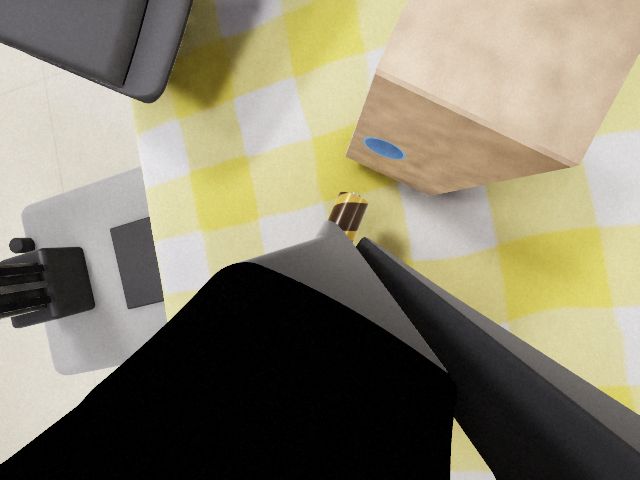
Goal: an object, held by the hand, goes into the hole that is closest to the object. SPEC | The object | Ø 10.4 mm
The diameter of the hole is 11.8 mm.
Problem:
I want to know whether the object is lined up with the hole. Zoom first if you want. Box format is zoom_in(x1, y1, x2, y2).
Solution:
zoom_in(300, 120, 430, 250)
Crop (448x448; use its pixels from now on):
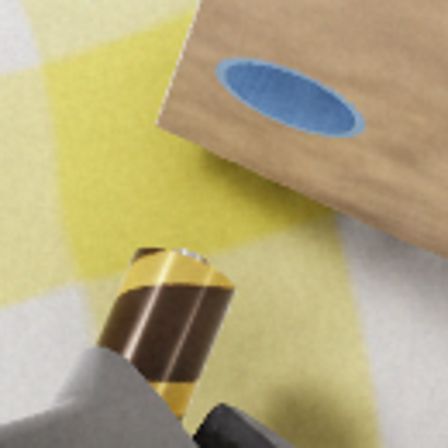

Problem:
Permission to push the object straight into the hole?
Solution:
Not yet. Swing the object's rear end 2.5° to the left and 9.4° further from the camera, pivoting on its leading end. Shift the object 2.0 mm to the right and 8.0 mm nearer to the camera. Then guide it straight in.
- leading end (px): (190, 257)
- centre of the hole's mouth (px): (288, 99)
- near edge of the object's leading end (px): (196, 242)
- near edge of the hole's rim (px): (300, 76)
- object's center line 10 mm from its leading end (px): (151, 353)
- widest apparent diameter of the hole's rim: 140 px
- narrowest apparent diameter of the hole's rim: 47 px
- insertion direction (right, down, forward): [0.42, -0.91, -0.09]
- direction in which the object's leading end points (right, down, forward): [0.38, -0.92, 0.08]

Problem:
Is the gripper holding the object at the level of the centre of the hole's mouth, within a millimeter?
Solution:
no
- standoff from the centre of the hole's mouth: 14.3 mm
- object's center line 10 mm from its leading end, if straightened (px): (146, 353)
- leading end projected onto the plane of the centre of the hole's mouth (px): (255, 117)
